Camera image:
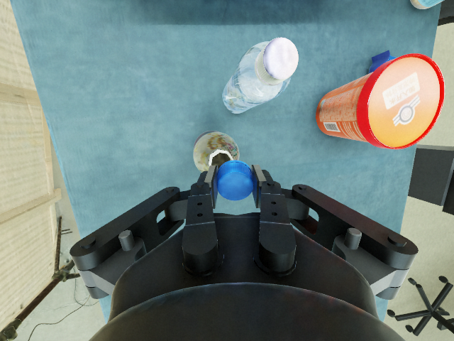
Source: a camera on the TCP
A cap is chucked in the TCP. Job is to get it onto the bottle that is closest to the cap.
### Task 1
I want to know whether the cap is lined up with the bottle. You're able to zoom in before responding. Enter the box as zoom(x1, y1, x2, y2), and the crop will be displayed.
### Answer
zoom(170, 130, 270, 230)
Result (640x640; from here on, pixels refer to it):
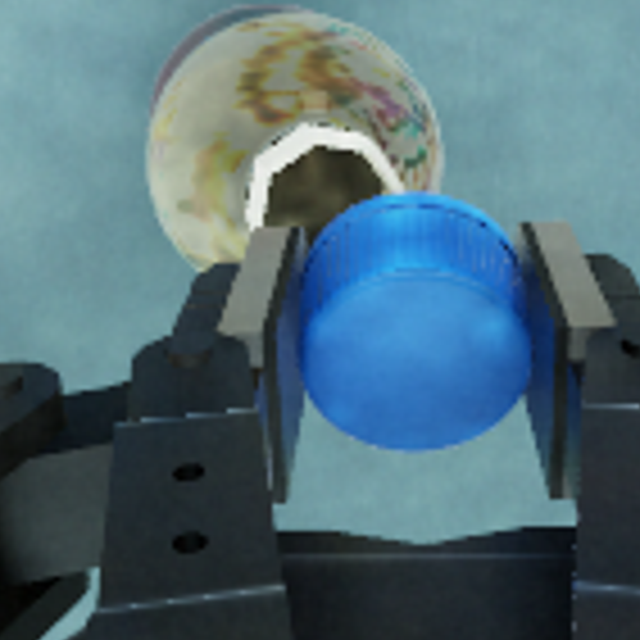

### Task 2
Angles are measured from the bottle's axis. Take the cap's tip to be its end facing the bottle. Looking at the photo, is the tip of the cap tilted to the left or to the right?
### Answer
To the right.
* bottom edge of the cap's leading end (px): (409, 376)
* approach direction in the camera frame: [-0.15, -0.22, 0.96]
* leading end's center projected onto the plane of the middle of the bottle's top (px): (382, 252)
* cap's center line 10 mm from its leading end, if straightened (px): (426, 307)
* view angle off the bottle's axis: 12.5 degrees

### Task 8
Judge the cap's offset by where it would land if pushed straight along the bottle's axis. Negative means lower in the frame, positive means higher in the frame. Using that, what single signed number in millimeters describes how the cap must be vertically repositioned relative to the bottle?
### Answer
+7 mm

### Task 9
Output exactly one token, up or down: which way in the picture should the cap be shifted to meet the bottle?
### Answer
up
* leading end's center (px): (411, 288)
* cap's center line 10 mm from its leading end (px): (413, 330)
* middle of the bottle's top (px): (330, 213)

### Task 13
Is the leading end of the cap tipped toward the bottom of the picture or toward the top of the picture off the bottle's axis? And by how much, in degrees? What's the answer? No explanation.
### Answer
19.1 degrees up

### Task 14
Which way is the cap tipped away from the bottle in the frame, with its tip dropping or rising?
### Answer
rising

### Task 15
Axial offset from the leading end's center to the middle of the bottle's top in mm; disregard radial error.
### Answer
Can't tell exactly from nearly end-on: roughly 10 to 29 mm. A side view would settle it.
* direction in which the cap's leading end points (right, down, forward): [0.01, -0.53, 0.85]
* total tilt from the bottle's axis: 21.1 degrees
